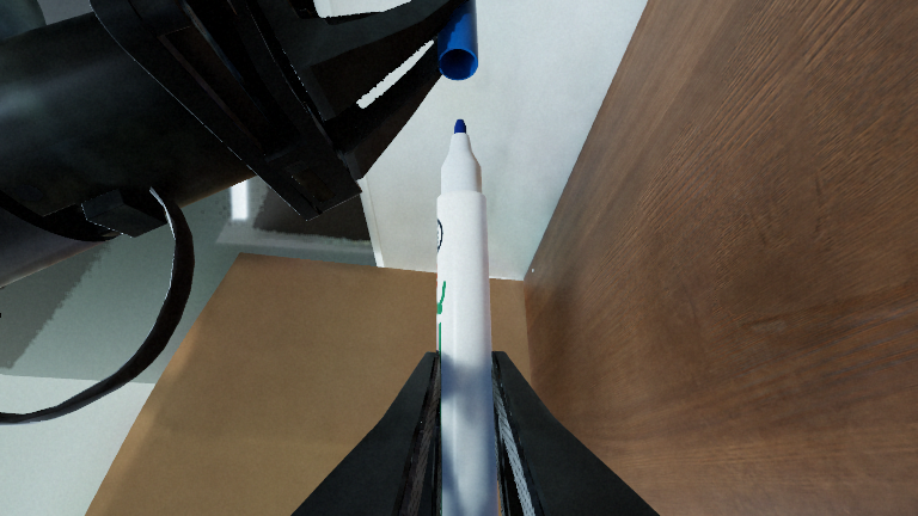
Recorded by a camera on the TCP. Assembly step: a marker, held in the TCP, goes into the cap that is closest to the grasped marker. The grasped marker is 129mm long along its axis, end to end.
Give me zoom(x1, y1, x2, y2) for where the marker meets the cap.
zoom(300, 0, 580, 280)
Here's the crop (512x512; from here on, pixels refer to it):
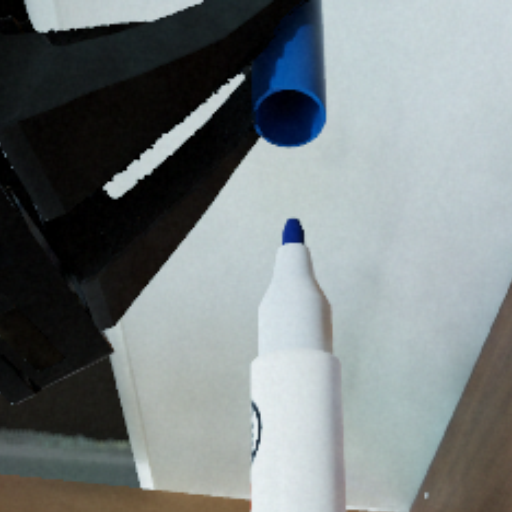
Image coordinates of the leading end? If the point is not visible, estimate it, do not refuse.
(293, 218)
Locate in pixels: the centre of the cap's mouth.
(289, 118)
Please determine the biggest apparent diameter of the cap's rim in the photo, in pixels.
66 px
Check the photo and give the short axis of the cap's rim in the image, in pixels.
55 px
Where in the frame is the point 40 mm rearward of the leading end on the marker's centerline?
(297, 435)
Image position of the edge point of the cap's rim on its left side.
(256, 118)
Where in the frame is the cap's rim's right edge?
(322, 118)
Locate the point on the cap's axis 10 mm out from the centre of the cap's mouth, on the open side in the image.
(289, 158)
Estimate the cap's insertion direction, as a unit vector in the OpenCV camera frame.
[0.00, -0.96, 0.27]
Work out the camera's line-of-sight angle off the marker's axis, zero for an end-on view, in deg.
57°
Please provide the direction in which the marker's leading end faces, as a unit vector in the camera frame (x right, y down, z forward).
[-0.02, -0.98, 0.18]
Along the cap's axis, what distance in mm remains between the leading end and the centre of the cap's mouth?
30.0 mm
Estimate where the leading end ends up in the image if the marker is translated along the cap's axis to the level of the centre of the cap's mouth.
(292, 86)
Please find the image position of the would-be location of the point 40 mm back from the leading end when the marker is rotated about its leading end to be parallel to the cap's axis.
(293, 428)
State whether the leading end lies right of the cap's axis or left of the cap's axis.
Right
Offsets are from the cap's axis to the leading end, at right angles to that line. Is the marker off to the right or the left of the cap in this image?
The right
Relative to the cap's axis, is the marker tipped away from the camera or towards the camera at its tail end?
Away
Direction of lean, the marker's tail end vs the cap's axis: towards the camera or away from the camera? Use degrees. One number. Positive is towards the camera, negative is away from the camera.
-6
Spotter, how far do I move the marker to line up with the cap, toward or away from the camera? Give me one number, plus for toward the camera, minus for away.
-7.4 mm
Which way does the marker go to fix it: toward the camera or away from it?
Away from the camera, 7.4 mm.
